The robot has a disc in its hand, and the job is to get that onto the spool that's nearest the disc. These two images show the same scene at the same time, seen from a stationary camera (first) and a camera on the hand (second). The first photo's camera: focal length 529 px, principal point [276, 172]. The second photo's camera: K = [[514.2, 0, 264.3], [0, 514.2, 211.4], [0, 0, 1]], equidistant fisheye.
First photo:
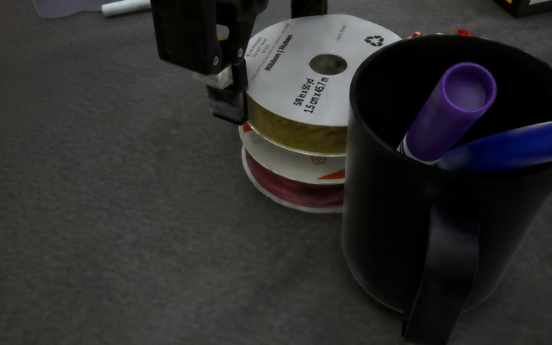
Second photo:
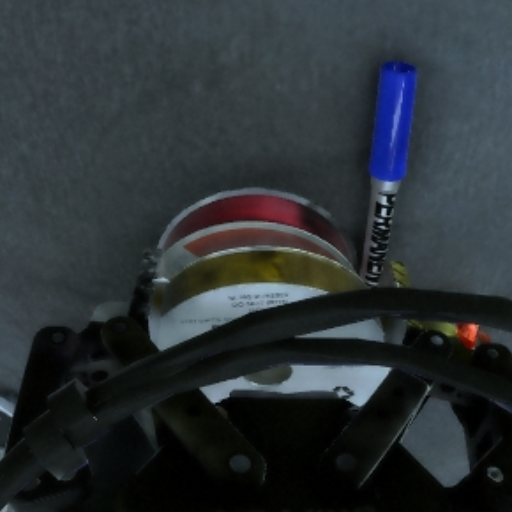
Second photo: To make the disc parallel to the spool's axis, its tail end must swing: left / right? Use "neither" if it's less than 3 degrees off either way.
neither
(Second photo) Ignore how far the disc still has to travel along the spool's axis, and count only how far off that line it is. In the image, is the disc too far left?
No
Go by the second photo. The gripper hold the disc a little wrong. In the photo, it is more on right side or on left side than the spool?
Right side
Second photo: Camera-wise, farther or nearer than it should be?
Nearer
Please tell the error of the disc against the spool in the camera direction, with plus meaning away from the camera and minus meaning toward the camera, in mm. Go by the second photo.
-1.5 mm
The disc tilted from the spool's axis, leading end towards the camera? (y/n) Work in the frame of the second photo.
Yes
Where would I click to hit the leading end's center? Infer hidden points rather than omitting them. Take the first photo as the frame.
[325, 95]
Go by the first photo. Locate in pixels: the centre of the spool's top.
[323, 119]
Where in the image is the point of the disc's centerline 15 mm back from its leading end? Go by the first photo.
[327, 73]
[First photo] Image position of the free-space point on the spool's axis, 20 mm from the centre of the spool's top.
[324, 91]
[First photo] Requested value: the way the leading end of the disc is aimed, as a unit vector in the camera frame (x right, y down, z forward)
[0.00, 0.68, 0.73]
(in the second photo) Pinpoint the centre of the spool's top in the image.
[253, 313]
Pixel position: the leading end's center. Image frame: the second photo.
[264, 333]
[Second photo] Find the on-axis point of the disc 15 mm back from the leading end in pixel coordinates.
[264, 361]
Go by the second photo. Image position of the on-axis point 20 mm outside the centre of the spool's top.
[251, 347]
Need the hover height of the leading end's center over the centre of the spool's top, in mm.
13.2
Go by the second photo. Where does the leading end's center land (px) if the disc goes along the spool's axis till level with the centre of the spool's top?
[265, 311]
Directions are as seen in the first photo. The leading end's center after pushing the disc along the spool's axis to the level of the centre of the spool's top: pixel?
[324, 112]
